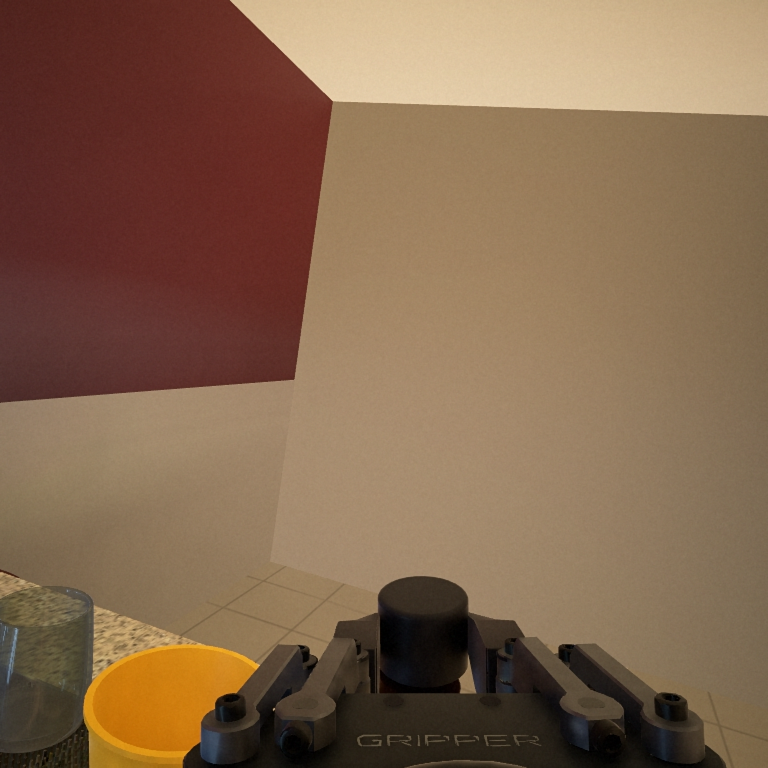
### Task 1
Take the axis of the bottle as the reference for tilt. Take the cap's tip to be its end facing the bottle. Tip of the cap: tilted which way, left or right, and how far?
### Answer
9° to the right

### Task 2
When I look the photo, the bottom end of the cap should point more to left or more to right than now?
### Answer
left

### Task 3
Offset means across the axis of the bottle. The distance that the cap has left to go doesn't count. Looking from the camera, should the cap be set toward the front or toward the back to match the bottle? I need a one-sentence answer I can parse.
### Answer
It should be set toward the front.

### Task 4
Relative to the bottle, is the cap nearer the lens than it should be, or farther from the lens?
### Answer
Farther

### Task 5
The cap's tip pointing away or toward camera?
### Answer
away

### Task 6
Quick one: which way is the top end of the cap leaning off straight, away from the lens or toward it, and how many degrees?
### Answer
Toward the lens, 3°
